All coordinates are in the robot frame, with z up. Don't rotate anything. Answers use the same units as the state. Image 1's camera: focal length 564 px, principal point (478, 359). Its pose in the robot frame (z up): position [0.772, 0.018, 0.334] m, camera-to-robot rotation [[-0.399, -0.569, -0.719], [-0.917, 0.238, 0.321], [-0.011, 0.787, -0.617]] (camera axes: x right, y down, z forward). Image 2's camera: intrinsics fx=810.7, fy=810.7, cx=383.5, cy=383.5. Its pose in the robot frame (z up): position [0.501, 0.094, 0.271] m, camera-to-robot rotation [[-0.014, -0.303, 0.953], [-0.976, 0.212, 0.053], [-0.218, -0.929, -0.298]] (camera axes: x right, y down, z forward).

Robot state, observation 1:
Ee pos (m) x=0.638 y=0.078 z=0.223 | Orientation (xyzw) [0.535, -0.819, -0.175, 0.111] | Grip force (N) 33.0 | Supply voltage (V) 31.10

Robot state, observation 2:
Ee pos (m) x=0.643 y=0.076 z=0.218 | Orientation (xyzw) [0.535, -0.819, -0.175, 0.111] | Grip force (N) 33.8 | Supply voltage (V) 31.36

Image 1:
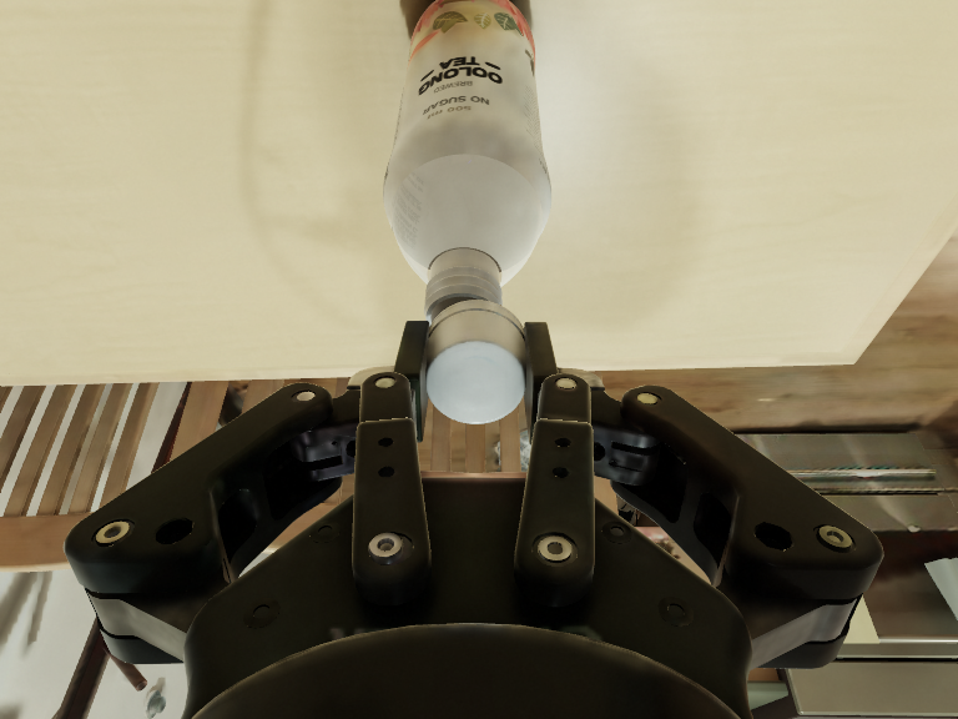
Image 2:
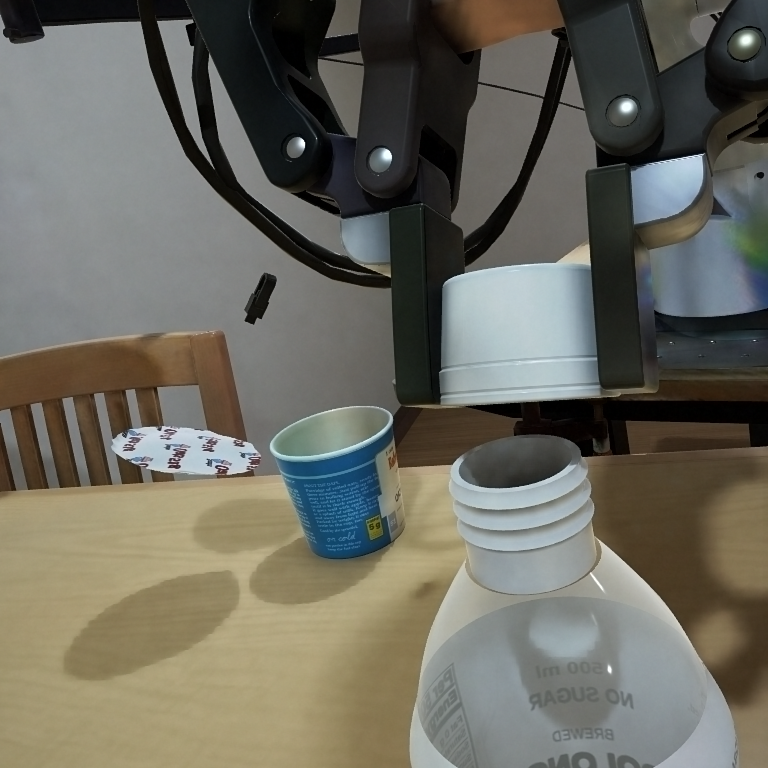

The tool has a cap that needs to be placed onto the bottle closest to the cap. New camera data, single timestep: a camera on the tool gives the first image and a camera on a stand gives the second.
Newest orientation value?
[0.535, -0.819, -0.175, 0.111]
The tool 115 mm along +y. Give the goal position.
x=0.643 y=0.191 z=0.218
